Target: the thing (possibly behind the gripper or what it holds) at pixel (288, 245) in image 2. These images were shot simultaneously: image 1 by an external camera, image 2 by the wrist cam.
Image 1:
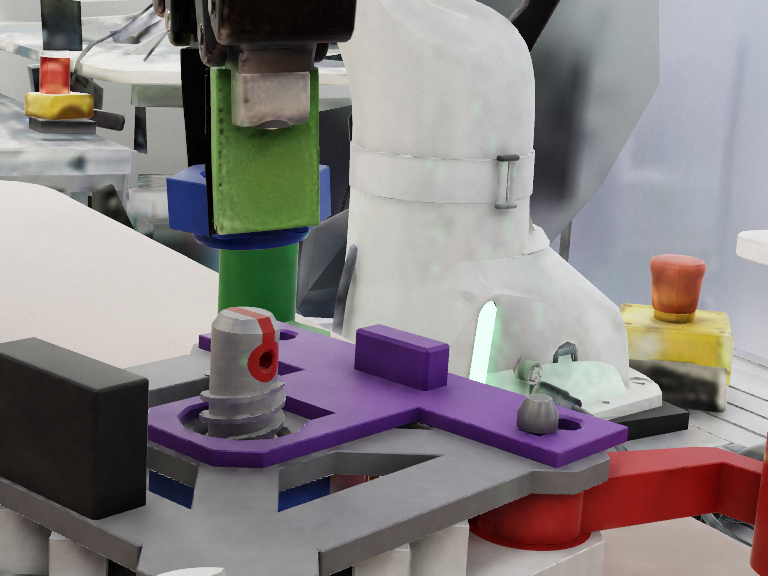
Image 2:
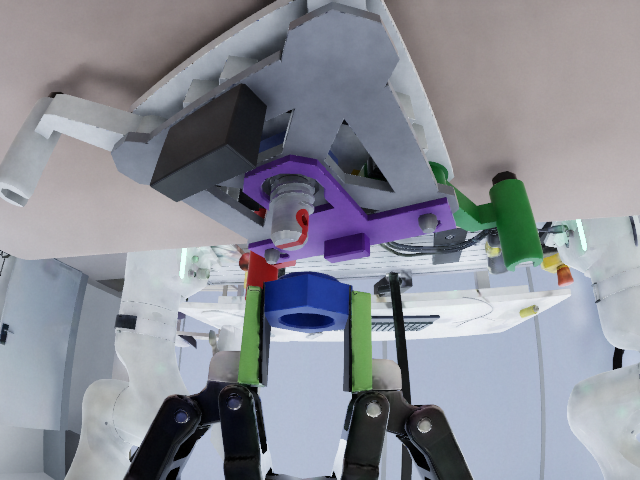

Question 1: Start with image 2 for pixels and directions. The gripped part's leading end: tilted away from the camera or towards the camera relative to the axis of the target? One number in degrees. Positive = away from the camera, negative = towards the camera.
5.1
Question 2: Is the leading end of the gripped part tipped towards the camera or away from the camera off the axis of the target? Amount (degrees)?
away, 5.1°
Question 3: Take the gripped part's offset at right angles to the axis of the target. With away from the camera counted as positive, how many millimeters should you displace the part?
-2.1 mm
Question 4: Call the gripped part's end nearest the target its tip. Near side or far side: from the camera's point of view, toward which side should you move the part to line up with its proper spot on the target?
Near side
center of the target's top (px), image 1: [246, 312]
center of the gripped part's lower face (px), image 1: [252, 238]
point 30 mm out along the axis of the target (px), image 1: [251, 186]
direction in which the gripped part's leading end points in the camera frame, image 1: [0.03, 0.97, 0.25]
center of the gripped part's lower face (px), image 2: [308, 284]
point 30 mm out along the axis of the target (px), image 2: [284, 315]
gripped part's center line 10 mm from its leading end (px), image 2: [307, 307]
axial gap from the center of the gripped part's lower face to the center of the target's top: 16.0 mm
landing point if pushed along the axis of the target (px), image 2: [309, 248]
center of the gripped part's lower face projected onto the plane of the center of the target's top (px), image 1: [249, 303]
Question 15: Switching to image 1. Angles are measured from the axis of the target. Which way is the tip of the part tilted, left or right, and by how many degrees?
Right, 5.0 degrees
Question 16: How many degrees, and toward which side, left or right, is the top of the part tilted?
5.0 degrees, left
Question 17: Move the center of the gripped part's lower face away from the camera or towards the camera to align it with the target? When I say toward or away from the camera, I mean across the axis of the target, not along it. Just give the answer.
towards
